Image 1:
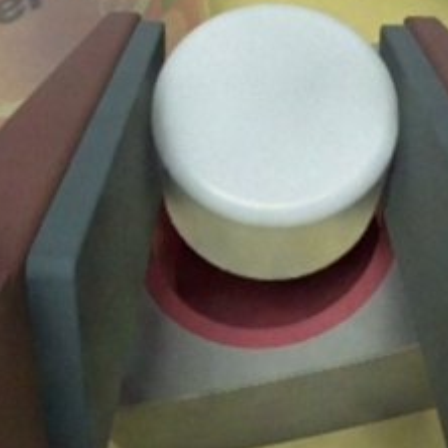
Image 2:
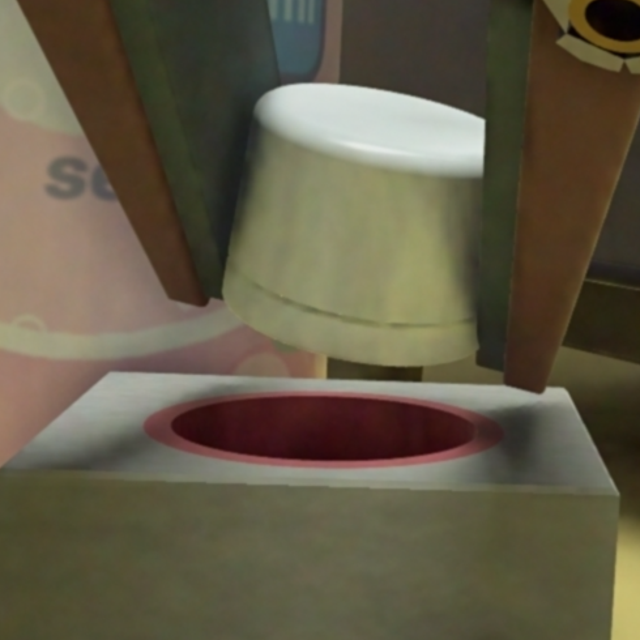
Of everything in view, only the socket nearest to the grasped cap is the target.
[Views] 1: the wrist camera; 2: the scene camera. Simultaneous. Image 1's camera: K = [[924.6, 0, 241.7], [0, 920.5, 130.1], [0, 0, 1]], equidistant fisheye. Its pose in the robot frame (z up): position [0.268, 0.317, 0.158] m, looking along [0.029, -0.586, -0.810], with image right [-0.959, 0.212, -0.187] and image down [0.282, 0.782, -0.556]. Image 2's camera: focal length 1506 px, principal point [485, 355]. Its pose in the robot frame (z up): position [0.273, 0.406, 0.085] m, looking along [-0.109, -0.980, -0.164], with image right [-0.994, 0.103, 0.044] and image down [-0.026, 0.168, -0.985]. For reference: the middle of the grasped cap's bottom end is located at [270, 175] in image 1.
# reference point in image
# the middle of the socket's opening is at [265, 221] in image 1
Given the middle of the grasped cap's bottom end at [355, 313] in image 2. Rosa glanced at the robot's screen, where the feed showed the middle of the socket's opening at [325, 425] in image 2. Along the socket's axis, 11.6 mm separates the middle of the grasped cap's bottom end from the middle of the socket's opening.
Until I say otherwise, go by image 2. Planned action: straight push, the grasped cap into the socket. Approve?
No. Tilt the grasped cap's rear end 8.1° left and 12.4° farther from the camera, pivoting on its leading end. Move the grasped cap 2.6 mm left. Then slide it straight in.
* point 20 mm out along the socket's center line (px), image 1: [235, 138]
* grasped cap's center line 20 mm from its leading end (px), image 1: [275, 103]
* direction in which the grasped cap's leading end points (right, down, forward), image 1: [0.00, 0.41, 0.91]
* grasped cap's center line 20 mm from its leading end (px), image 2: [391, 118]
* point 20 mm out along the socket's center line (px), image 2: [331, 227]
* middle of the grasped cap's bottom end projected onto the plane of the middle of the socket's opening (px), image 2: [351, 427]
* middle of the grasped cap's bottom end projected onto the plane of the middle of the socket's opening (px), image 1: [285, 220]
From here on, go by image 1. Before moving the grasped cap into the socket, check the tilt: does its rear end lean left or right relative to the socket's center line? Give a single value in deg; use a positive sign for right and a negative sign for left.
7.4
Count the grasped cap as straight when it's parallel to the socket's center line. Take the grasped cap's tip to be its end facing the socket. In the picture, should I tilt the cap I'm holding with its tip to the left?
No
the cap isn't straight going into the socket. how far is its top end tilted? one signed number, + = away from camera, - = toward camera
-12.8°
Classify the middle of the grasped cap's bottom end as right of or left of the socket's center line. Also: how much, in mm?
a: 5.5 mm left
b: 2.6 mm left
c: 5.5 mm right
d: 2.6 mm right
d
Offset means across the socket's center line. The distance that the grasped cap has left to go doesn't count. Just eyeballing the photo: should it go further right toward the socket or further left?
It should go further left.
